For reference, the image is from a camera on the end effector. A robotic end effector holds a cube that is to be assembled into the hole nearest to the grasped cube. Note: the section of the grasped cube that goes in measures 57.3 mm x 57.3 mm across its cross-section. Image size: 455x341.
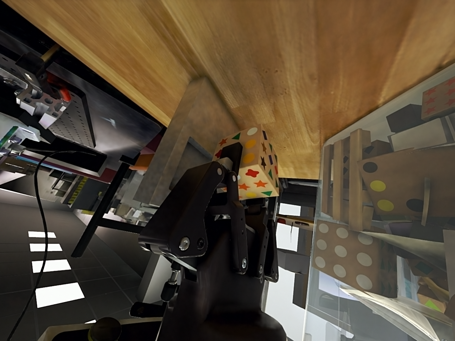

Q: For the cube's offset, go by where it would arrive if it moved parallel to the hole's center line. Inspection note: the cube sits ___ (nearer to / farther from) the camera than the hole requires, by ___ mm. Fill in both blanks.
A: Farther from, 26 mm
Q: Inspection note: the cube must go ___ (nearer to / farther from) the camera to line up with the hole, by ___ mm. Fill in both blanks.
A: Nearer to, 26 mm
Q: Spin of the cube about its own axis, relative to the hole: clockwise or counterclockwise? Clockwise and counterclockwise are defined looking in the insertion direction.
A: Clockwise
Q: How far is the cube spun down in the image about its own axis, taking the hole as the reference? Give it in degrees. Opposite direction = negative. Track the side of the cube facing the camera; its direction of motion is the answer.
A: -12.2
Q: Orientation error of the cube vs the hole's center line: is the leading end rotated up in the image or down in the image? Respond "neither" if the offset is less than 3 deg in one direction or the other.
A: Down
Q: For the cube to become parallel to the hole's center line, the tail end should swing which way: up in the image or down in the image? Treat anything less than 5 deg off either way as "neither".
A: Down
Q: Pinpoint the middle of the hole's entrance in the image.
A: (198, 172)
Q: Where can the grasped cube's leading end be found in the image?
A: (225, 170)
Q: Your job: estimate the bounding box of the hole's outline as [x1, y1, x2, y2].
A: [167, 135, 218, 203]
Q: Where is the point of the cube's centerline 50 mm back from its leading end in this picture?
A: (263, 161)
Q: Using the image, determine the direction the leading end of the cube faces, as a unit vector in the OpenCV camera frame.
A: [-0.83, 0.19, 0.53]
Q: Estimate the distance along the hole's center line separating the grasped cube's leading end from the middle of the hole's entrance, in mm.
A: 22 mm
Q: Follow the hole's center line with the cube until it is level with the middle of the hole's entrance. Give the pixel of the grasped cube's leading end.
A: (211, 169)
